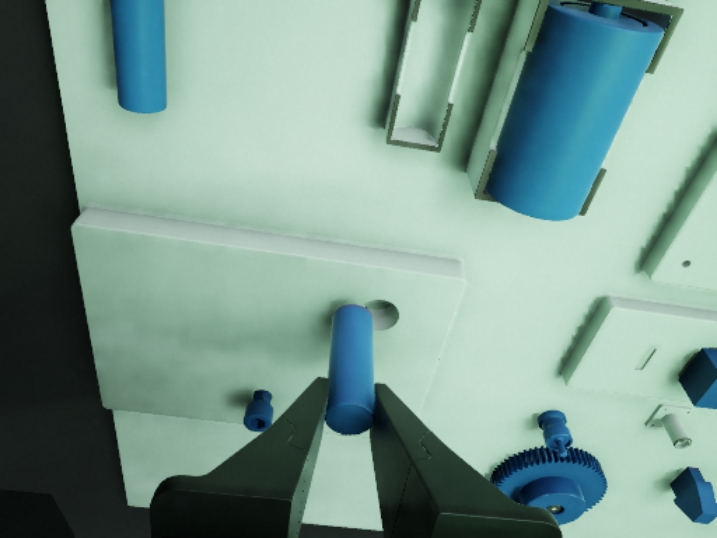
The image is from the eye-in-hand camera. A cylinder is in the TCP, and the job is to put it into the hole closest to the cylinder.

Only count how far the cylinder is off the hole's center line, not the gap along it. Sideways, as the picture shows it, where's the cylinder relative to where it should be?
Too far left
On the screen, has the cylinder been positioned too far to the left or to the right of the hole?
It has been positioned too far to the left.
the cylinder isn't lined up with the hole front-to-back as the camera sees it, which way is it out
forward, toward the camera
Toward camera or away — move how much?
4.8 mm away from the camera.
